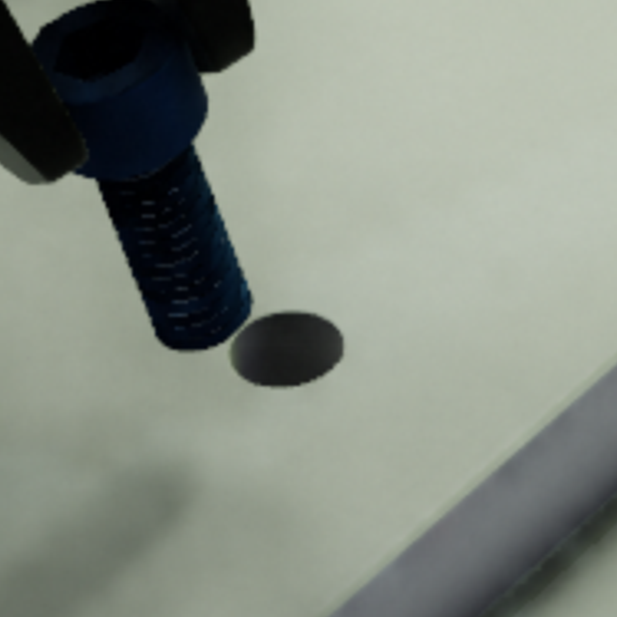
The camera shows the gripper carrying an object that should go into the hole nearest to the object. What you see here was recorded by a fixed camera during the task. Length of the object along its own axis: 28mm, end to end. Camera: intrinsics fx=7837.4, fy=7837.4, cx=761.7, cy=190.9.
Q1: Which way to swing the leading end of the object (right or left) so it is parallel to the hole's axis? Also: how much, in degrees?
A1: left, 10 degrees
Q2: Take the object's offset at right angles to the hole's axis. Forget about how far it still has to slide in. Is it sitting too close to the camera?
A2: Yes
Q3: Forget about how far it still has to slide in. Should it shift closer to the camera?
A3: No
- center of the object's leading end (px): (205, 319)
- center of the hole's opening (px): (286, 348)
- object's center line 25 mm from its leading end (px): (112, 81)
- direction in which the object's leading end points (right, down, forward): [0.24, 0.74, 0.63]
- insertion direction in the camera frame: [0.06, 0.77, 0.64]
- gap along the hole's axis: 9.6 mm
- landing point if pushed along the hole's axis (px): (218, 411)
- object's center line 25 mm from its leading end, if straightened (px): (169, 71)
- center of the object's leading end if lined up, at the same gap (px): (273, 256)
